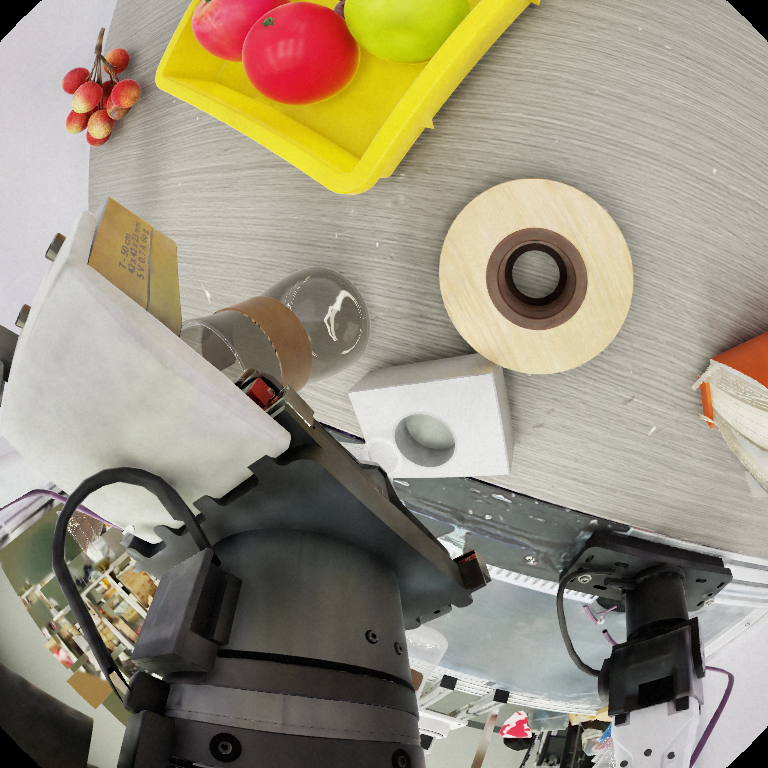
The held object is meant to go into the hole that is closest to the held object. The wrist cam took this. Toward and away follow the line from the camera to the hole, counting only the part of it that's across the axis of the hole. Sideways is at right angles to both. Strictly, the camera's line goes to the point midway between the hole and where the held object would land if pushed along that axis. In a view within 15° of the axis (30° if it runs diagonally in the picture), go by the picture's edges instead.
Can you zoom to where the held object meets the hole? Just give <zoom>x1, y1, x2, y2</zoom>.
<zoom>290, 340, 490, 540</zoom>
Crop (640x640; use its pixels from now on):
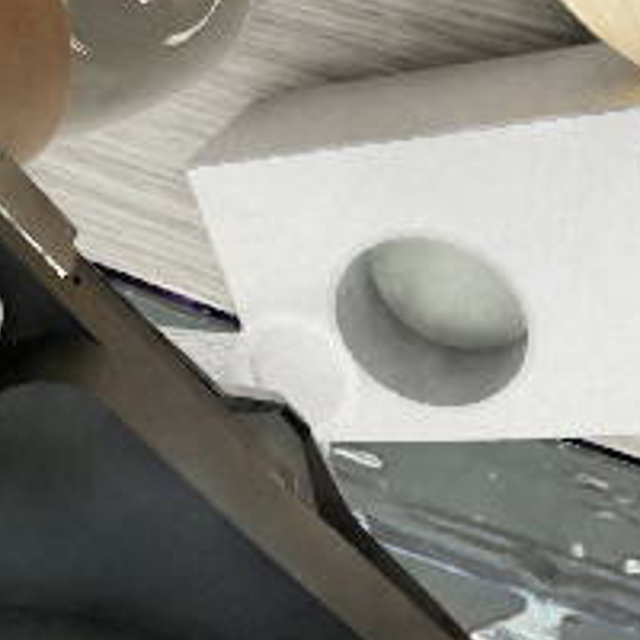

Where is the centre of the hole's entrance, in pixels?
(429, 325)

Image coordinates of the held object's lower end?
(297, 375)

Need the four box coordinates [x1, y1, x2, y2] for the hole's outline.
[335, 236, 527, 406]

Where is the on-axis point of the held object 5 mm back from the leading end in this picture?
(286, 384)

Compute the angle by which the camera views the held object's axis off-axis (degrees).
40

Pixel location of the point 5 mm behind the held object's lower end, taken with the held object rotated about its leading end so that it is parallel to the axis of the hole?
(289, 387)

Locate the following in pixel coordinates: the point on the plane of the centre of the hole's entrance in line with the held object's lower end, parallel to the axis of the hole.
(310, 355)

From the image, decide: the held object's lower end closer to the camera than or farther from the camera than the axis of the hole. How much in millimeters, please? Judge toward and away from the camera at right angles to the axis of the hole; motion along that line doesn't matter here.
26.3 mm farther

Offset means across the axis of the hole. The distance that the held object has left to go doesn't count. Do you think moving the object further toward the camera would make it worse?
No

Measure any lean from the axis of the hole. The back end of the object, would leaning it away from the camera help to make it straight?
Yes

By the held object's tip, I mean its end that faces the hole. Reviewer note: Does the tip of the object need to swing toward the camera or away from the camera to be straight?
The tip needs to swing 5° toward the camera.

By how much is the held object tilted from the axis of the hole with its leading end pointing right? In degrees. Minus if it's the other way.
+10

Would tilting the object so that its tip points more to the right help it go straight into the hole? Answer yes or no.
no
